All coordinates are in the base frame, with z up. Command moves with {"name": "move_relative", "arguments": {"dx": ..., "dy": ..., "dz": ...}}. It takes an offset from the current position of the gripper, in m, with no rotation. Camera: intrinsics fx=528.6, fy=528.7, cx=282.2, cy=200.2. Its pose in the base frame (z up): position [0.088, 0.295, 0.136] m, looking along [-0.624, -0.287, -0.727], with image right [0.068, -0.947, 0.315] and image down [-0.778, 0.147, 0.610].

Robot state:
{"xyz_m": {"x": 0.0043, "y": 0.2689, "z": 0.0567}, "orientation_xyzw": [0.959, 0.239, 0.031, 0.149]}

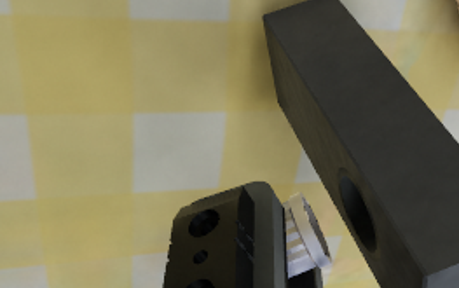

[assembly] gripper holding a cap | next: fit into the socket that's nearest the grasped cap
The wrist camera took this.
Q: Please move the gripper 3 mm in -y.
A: {"name": "move_relative", "arguments": {"dx": 0.0000, "dy": -0.0030, "dz": 0.0000}}
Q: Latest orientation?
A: [0.959, 0.239, 0.031, 0.149]
